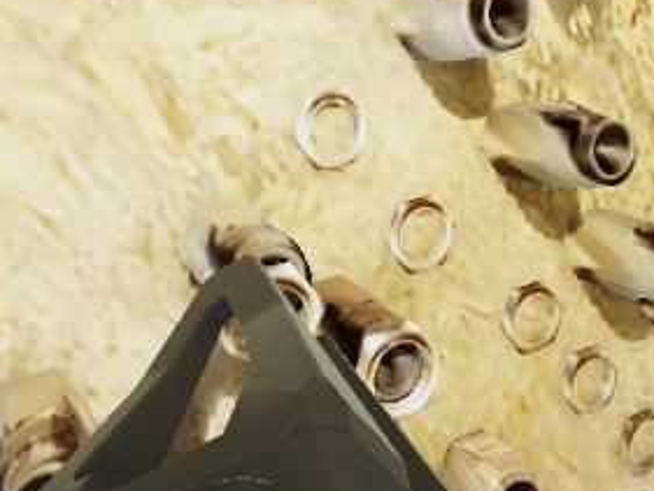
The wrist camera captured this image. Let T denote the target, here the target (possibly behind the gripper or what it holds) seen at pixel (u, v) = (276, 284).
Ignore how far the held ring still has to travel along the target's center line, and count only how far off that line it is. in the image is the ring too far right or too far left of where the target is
too far left
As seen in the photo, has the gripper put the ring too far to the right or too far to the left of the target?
It has put it too far to the left.
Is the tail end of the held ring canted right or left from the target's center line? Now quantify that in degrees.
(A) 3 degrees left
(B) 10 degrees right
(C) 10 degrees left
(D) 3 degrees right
C
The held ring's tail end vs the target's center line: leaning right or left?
Left
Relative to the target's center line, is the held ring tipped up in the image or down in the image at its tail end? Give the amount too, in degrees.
Down, 13 degrees
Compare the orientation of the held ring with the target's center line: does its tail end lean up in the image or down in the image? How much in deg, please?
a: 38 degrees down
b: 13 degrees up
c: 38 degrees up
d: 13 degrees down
d
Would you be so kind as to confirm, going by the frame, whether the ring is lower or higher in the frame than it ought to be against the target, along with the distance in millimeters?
Lower, 3.3 mm
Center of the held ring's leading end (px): [266, 312]
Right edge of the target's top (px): [312, 279]
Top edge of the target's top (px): [276, 244]
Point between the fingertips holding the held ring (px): [269, 309]
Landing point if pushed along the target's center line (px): [252, 300]
